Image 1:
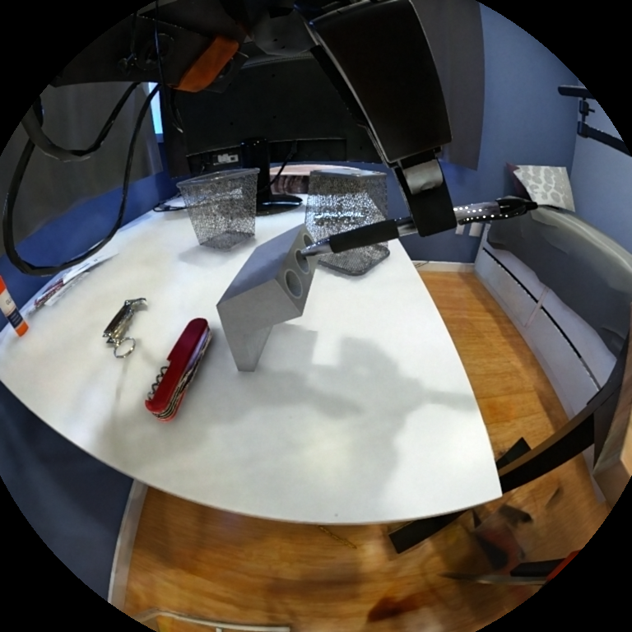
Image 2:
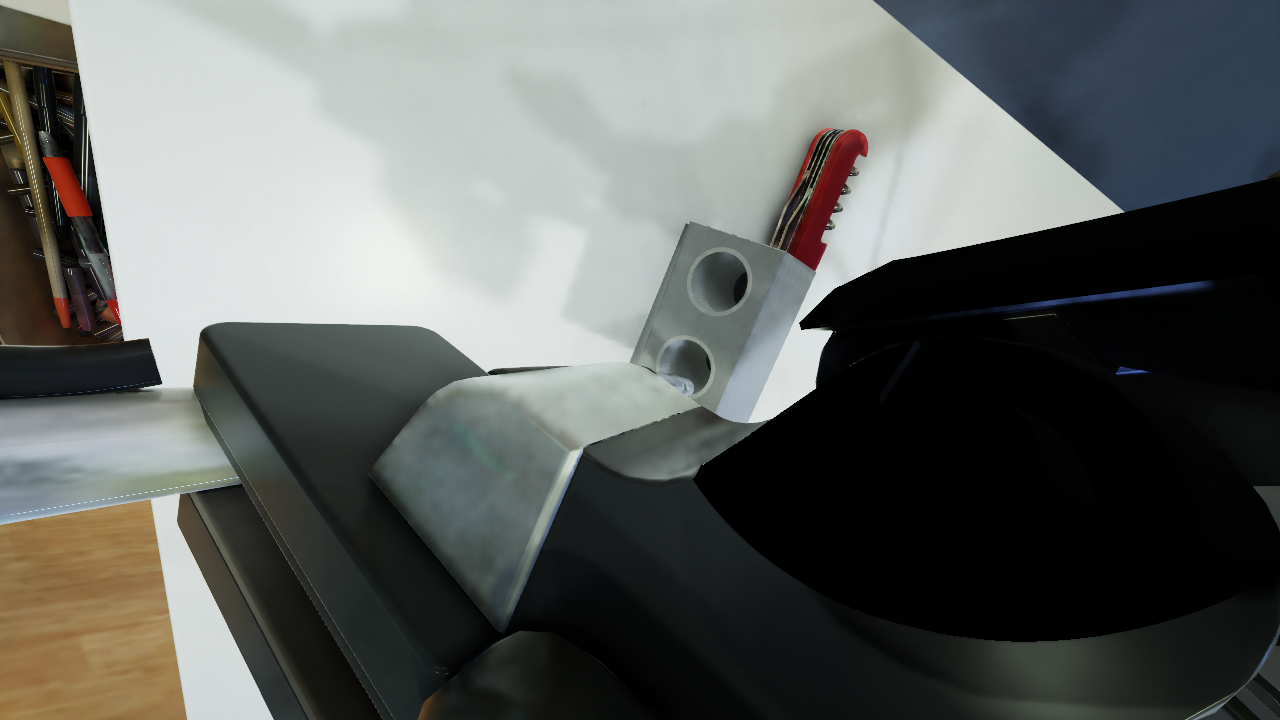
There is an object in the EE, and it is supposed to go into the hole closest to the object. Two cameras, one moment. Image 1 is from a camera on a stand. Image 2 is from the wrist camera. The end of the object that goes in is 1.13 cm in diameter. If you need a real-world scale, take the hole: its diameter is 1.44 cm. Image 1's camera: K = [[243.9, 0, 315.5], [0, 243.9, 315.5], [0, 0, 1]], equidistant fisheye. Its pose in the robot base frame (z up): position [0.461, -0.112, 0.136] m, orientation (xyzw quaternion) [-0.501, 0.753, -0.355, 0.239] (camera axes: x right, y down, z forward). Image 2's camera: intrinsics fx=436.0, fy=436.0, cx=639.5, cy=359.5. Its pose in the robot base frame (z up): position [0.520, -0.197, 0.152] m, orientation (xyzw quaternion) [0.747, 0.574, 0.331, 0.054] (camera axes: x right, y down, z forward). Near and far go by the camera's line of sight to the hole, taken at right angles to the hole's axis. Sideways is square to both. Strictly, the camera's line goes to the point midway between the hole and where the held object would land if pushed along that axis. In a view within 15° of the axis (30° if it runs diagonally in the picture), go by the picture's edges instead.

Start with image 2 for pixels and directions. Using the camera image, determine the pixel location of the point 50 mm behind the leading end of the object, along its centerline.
(531, 402)
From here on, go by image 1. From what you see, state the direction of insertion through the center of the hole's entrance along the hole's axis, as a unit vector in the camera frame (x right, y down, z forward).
[-0.86, 0.26, 0.43]
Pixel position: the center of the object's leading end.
(302, 253)
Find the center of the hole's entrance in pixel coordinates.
(302, 261)
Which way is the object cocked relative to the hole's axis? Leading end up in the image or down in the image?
Up
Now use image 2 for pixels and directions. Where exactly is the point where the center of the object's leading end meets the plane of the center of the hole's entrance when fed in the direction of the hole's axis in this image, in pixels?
(688, 386)
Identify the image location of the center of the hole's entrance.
(684, 367)
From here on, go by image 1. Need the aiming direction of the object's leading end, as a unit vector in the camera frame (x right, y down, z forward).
[-0.91, 0.17, 0.38]
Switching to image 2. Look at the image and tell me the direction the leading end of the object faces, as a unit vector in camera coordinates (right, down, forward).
[0.59, 0.00, 0.81]
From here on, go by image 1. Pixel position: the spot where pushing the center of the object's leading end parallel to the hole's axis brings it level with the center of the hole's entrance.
(301, 254)
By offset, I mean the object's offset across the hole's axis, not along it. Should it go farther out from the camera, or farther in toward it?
Farther in toward the camera, 2.7 mm.
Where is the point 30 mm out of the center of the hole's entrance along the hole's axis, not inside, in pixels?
(348, 242)
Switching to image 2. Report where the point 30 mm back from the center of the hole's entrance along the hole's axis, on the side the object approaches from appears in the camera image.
(620, 379)
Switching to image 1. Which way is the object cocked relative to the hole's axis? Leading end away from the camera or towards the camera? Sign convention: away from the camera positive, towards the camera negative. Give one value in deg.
-1
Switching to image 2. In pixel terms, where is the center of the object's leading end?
(686, 387)
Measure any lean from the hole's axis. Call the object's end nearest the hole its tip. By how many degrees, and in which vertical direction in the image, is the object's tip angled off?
5° down
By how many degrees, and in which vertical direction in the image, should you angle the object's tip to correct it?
5° up
